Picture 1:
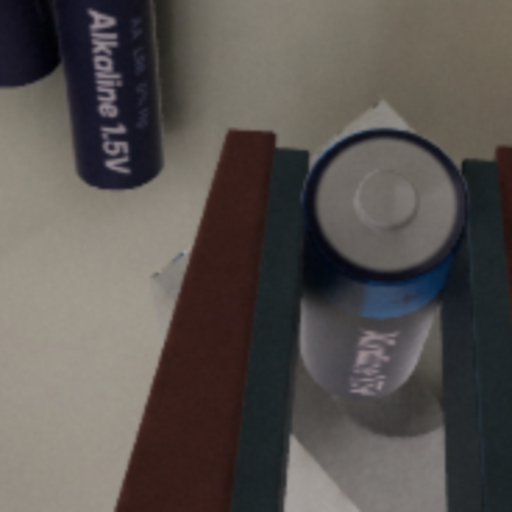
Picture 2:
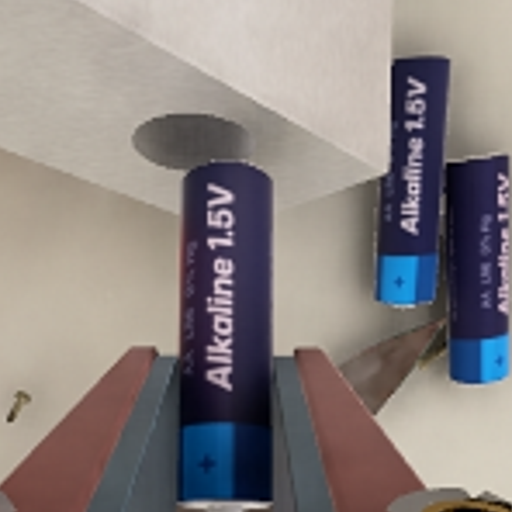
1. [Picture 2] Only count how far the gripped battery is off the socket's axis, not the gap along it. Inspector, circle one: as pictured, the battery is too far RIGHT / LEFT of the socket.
Right

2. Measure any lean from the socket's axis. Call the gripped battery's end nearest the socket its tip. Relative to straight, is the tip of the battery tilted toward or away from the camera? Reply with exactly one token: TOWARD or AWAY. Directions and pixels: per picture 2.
AWAY

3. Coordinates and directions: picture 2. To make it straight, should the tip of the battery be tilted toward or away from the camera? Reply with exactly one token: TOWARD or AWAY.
TOWARD
